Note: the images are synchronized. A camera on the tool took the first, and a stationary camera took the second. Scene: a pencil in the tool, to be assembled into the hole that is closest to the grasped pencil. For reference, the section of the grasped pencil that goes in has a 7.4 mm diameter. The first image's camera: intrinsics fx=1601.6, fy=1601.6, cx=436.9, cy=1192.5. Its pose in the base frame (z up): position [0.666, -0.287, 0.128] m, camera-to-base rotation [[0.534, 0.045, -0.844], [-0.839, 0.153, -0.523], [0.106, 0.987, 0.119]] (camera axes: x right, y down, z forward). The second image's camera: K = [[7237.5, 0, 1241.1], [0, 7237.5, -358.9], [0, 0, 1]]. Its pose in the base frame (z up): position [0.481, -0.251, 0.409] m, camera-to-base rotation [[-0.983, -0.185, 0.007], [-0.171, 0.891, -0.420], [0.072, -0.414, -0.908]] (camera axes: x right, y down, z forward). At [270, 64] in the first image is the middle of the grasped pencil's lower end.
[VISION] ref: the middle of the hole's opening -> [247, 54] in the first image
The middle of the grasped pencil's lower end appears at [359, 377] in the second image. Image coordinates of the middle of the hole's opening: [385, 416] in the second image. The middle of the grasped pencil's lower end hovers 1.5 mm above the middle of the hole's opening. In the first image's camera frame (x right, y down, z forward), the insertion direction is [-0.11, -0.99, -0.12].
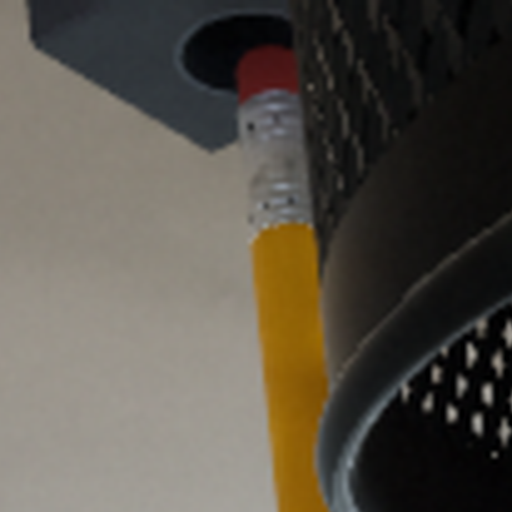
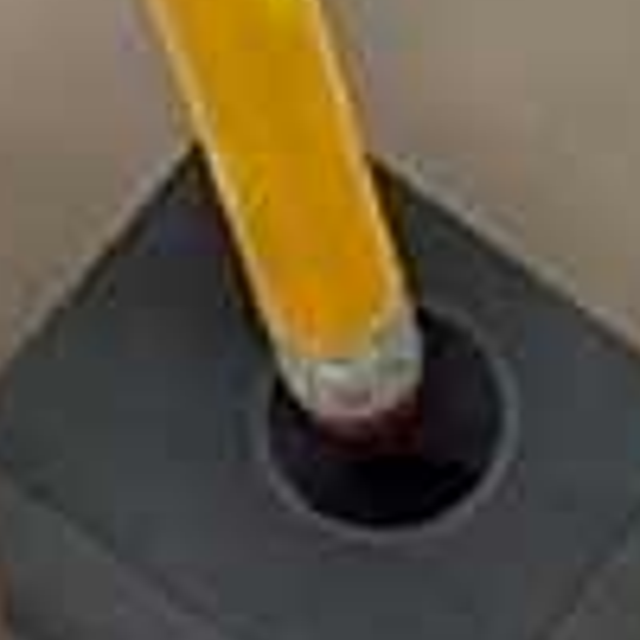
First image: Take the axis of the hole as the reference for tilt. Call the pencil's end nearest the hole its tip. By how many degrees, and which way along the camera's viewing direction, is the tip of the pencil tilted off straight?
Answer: 4° away from the camera

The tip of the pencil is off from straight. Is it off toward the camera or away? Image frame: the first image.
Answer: away

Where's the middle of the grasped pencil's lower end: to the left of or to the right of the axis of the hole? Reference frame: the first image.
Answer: Right

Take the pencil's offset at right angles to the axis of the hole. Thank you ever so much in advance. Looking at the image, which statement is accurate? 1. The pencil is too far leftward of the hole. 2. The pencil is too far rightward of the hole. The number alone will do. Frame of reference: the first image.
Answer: 2
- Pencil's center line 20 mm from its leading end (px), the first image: [291, 278]
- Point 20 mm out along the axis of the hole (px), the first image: [272, 273]
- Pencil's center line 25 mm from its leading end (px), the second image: [311, 232]
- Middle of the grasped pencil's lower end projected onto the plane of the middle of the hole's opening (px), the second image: [360, 386]
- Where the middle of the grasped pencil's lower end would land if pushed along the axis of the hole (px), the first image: [268, 48]

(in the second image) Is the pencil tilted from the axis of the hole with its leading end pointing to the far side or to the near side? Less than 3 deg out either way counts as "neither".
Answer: neither
